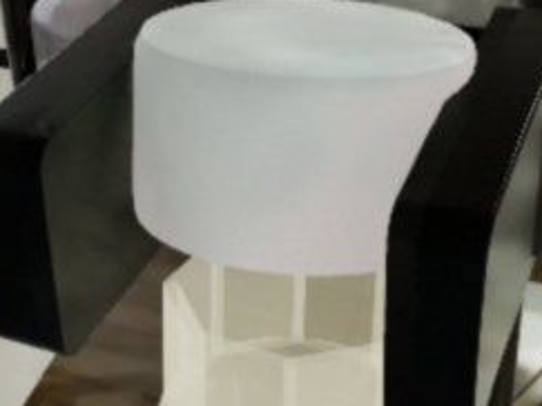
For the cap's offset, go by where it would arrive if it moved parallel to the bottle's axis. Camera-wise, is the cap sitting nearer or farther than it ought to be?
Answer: farther
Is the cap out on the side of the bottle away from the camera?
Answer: Yes
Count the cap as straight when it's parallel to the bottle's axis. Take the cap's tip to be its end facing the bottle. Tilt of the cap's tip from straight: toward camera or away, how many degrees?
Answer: Toward, 6.7°
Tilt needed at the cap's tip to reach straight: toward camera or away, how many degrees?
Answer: Away, 6.7°
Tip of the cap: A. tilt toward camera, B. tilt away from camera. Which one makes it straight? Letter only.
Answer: B
